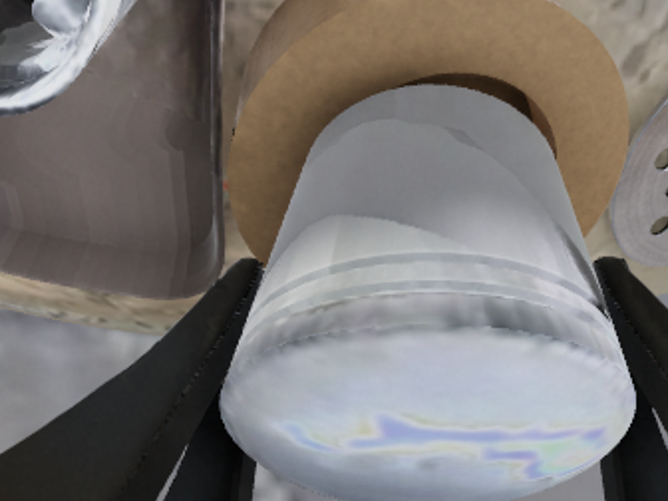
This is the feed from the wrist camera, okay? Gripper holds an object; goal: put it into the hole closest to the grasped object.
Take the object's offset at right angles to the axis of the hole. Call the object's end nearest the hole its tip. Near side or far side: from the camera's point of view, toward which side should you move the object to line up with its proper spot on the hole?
Far side

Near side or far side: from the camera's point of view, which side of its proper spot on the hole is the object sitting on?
Near side

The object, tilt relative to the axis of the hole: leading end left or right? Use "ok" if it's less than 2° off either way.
Right

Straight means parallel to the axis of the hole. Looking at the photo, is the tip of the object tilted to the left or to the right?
To the right.

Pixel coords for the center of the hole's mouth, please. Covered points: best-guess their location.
(444, 186)

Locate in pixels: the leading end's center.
(430, 200)

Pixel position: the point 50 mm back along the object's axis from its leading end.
(433, 386)

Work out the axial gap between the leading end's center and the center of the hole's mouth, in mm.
8.5 mm

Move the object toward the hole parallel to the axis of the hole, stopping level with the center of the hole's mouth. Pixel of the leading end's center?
(422, 179)
